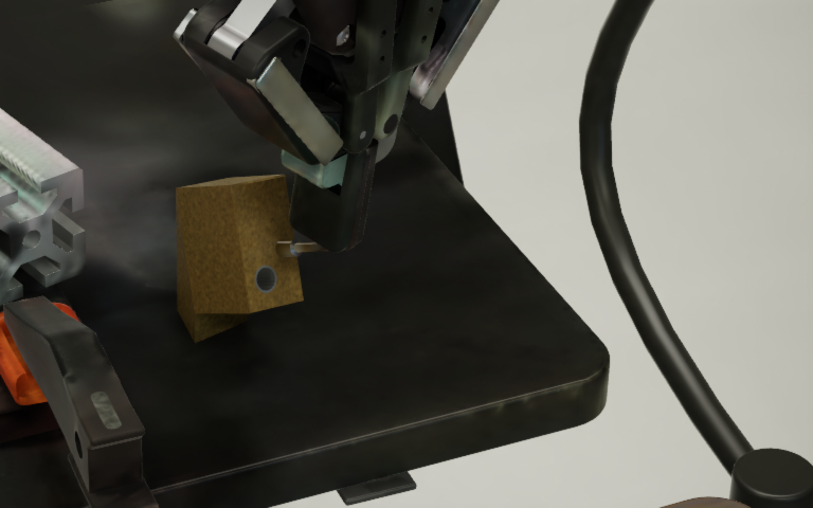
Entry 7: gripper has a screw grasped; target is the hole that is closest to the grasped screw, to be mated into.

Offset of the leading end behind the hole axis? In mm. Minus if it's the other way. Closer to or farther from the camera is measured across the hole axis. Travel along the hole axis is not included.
5.7

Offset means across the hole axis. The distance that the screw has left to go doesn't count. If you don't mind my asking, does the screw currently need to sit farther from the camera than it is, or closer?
closer

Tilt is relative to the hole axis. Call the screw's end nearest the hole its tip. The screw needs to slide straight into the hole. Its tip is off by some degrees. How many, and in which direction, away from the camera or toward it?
4 degrees, toward the camera.

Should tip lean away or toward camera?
away

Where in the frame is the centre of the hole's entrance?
x=265, y=279

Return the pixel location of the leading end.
x=281, y=248

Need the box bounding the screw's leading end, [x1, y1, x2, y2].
[274, 239, 288, 257]

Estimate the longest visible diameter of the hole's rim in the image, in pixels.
23

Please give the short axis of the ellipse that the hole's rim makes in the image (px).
18

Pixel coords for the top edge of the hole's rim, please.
x=265, y=267

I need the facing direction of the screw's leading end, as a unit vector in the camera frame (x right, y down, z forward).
[-0.70, 0.03, 0.72]

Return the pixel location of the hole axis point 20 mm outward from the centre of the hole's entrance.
x=305, y=278

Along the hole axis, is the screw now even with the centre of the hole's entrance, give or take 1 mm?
Yes

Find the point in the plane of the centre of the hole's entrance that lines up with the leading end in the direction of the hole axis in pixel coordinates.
x=279, y=248

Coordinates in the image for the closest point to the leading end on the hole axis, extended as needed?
x=267, y=279

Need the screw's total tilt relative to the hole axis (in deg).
4
